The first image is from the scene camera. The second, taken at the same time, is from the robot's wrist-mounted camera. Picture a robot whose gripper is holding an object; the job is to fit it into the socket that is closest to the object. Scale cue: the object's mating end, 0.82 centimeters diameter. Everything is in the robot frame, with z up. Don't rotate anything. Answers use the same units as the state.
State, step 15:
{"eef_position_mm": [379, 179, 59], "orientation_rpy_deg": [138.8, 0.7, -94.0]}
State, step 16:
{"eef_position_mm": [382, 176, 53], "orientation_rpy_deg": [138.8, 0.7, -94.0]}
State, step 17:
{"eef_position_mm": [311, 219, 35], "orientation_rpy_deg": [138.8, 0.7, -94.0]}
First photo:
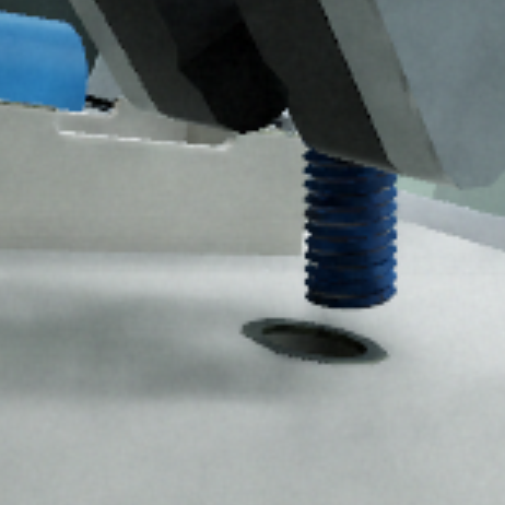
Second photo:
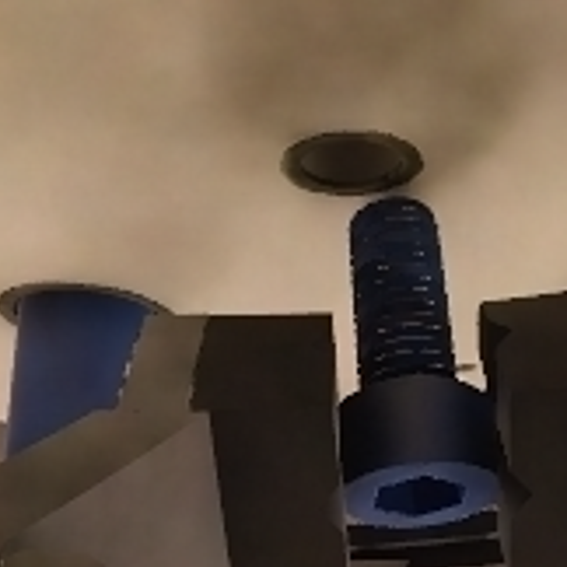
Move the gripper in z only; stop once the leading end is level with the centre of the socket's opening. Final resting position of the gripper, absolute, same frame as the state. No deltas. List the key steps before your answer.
Now at [311, 219, 35]
Move by [0, 0, -3]
x: 311 + 0 = 311
y: 219 + 0 = 219
z: 35 - 3 = 32
Answer: [311, 219, 32]

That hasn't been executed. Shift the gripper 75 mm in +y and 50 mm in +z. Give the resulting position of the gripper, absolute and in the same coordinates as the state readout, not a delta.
[311, 294, 85]
